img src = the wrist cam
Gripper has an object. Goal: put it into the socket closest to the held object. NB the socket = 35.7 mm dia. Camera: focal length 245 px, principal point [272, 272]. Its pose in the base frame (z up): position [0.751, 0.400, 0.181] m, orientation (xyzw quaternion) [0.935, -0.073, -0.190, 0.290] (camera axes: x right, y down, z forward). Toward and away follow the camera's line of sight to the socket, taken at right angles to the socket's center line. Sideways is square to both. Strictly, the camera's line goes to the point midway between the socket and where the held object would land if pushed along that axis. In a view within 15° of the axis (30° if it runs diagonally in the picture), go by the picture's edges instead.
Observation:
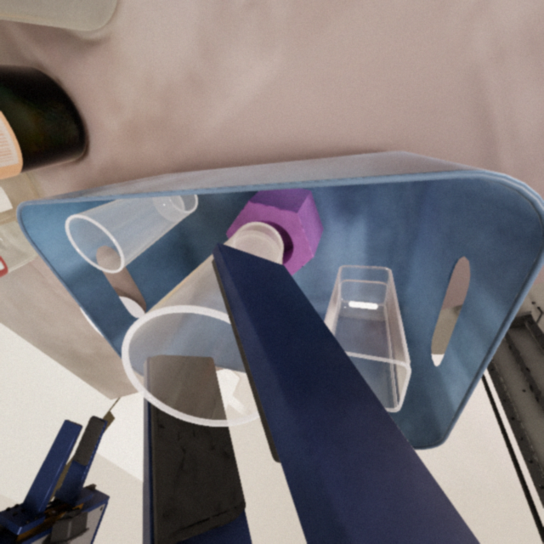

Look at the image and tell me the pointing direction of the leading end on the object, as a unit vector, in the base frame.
[-0.25, -0.13, -0.96]
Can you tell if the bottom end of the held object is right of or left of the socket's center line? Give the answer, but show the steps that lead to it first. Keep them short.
Leading end at [258, 246], socket at [267, 245]
Gap along the axis ≈ 6.8 mm
Pushed straight in, it lands at [261, 241]
Its miss has a component of 7.0 px left
Scale that way ≈ 1.47 px/mm
Offset = 7.0 / 1.47 = 4.8 mm
Answer: Left
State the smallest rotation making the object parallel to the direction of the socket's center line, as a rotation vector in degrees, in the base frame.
[8, -14, 0]
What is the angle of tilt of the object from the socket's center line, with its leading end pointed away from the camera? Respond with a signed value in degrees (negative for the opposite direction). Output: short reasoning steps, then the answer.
If it were straight, the object would be seen about 37° from end-on
It's seen about 22° from end-on
Its rear end leans 37 - 22 = 15° towards the camera, so its leading end points away from the camera
Answer: 15
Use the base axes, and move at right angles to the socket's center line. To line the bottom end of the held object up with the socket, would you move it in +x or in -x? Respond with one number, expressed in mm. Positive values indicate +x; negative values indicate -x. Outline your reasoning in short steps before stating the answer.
Move right ≈ 4.8 mm, along [0.70, -0.71, 0.00]
Move away from the camera ≈ -0.9 mm, along [-0.71, -0.70, 0.00]
x: 4.8 × 0.7 + -0.9 × -0.71 = 4.0 mm
Answer: 4.0
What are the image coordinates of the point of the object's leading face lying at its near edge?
[271, 225]
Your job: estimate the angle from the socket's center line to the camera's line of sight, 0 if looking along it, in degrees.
36
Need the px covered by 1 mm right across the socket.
1.5
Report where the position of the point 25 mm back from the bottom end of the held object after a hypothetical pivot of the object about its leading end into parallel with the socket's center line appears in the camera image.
[242, 267]
